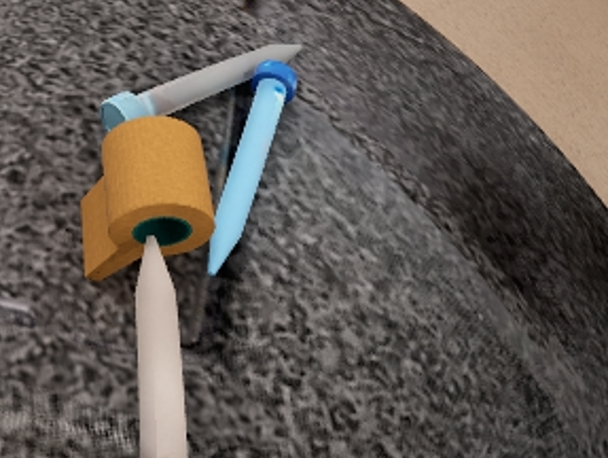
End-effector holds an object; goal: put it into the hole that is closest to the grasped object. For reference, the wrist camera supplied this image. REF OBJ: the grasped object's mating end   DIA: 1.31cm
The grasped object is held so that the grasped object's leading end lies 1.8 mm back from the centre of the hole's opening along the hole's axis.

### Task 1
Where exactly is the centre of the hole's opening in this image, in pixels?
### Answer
[162, 232]
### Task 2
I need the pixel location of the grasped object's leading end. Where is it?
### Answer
[150, 238]
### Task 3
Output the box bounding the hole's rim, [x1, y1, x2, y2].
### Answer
[135, 218, 188, 244]
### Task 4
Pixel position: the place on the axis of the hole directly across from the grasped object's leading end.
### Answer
[162, 236]
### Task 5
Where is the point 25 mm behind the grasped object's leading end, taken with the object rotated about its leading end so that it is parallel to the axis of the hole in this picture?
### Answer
[157, 304]
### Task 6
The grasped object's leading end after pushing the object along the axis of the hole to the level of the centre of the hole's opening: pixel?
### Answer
[150, 233]
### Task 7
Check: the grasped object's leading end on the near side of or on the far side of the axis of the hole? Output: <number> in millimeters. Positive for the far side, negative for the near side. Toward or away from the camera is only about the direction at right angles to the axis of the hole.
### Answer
0.4
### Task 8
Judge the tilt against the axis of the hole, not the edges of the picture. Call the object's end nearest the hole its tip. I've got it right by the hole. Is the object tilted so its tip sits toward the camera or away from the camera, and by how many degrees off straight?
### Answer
Tip away from the camera, 5°
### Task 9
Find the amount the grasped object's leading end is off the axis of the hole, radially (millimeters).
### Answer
4.1
